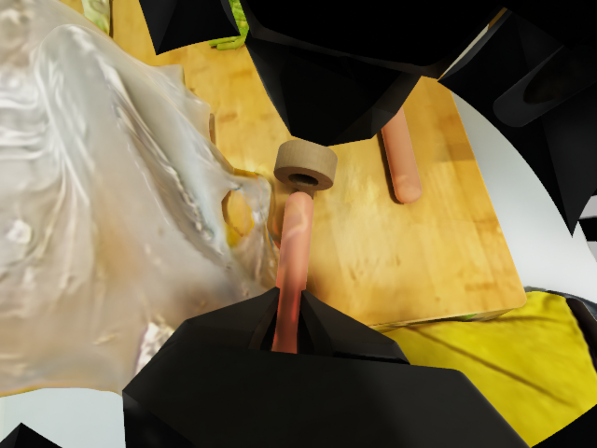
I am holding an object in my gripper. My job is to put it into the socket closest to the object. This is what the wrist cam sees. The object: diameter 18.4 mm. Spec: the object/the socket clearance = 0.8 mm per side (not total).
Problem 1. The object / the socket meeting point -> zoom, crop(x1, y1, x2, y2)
crop(240, 120, 400, 280)
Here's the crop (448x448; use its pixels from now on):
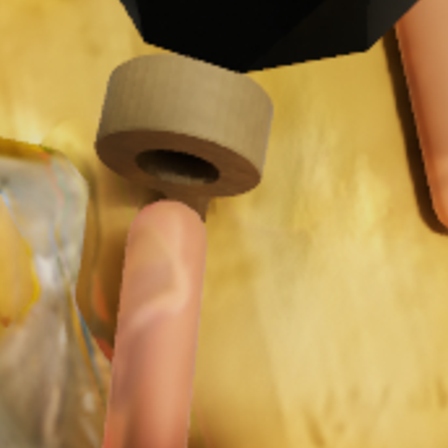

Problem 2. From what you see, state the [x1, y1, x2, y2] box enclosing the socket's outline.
[134, 149, 220, 184]

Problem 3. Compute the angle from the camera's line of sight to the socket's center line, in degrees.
70

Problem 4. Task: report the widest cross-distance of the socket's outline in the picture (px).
87

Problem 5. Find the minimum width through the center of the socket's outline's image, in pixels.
31

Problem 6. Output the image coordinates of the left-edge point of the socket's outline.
x=133, y=159

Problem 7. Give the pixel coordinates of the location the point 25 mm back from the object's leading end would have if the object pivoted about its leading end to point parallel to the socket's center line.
x=151, y=305

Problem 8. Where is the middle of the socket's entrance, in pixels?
x=177, y=168

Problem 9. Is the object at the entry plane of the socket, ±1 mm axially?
No

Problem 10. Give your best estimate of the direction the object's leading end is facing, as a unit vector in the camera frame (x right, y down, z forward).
[0.11, -0.99, 0.10]

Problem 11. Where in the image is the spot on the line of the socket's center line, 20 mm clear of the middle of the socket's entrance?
x=160, y=252

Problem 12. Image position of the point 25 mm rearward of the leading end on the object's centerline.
x=160, y=306

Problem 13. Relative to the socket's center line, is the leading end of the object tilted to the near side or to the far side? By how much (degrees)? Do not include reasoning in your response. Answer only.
1° to the near side

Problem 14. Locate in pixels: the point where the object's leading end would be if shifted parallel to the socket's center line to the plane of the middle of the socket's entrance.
x=177, y=172

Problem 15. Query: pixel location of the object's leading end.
x=171, y=201

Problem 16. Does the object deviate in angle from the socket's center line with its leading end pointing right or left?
Left

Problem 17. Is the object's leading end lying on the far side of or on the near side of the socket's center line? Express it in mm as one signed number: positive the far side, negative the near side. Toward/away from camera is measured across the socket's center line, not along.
3

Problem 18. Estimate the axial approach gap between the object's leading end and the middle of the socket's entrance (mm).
7

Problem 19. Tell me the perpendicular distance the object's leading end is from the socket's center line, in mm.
3
